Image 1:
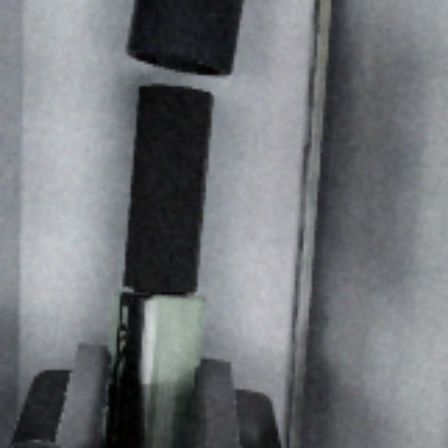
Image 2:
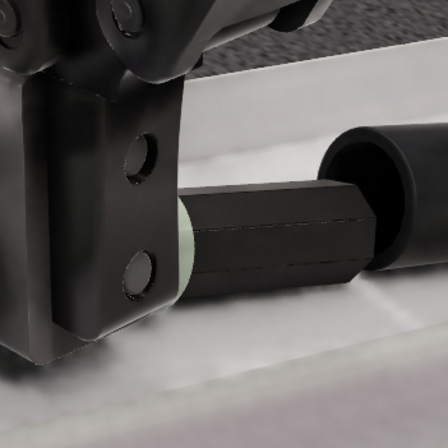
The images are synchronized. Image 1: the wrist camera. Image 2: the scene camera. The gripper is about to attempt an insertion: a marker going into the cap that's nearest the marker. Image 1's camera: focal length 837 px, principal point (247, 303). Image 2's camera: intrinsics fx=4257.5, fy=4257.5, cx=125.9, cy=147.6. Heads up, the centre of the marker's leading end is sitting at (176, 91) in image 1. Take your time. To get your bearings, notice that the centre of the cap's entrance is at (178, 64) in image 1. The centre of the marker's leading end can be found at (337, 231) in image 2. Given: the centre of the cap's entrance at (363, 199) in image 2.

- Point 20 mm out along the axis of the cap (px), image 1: (158, 177)
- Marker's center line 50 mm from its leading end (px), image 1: (153, 364)
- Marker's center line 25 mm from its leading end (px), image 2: (207, 240)
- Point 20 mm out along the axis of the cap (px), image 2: (250, 208)
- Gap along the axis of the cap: 4 mm
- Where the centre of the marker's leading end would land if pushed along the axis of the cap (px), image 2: (360, 228)
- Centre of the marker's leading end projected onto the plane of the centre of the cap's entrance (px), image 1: (181, 68)
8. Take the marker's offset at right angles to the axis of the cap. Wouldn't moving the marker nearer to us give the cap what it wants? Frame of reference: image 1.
Yes
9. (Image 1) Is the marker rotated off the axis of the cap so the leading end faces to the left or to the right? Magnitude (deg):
Left, 5°
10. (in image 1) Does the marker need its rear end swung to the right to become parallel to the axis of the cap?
No
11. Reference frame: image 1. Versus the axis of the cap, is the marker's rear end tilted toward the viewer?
Yes
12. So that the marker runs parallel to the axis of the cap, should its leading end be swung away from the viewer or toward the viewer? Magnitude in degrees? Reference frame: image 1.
Toward, 3°
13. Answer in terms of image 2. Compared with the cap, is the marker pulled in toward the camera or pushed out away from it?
Pushed out
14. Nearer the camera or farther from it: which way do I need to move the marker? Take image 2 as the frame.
Nearer the camera.
